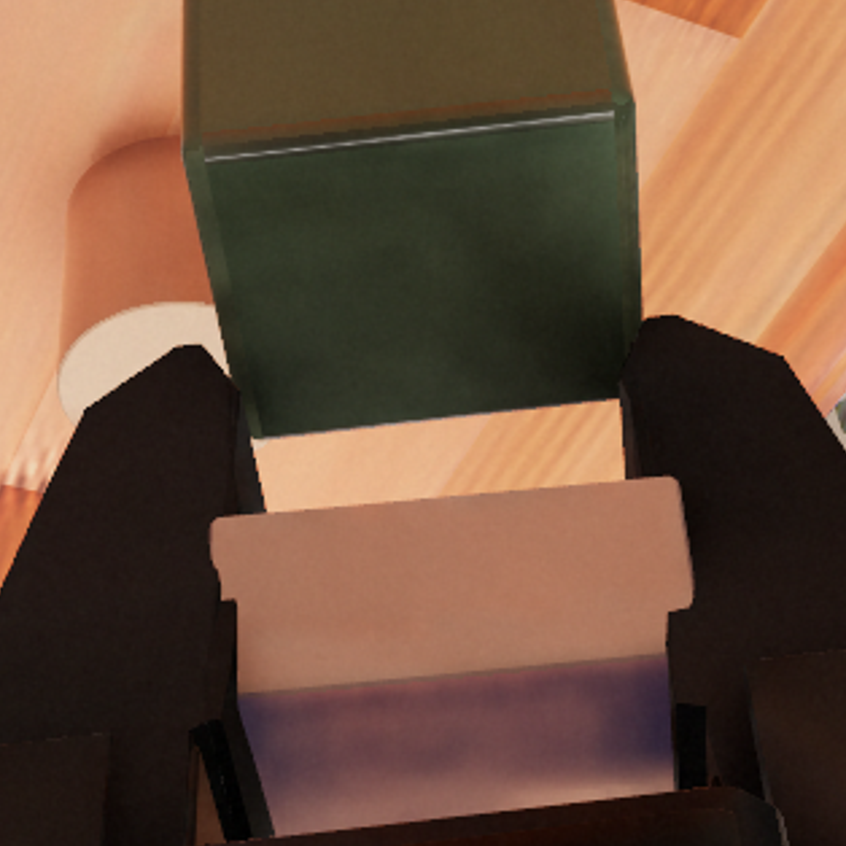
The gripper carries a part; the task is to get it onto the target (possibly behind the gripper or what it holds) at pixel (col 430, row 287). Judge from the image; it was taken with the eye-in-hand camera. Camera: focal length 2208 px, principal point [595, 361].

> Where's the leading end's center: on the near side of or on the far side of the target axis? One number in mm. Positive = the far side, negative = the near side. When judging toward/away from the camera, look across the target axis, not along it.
14.2
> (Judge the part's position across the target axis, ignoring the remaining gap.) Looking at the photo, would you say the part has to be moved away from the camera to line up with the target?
No
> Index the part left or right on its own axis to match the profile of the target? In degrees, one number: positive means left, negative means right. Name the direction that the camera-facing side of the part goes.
1
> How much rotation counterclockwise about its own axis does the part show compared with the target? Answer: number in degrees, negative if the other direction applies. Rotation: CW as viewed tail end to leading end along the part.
-1
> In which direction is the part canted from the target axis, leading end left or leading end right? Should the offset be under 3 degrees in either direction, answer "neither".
neither
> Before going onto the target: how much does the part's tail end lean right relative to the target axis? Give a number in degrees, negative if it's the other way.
-1
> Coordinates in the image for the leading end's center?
[458, 629]
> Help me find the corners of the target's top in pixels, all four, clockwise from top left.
[176, 150], [641, 100], [648, 405], [243, 451]
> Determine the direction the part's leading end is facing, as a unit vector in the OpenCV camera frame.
[-0.10, -0.71, 0.69]
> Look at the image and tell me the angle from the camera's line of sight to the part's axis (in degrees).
53
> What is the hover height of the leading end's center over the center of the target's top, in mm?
18.8
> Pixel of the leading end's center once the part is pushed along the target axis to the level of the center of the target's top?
[437, 425]
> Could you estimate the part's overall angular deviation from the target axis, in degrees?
1
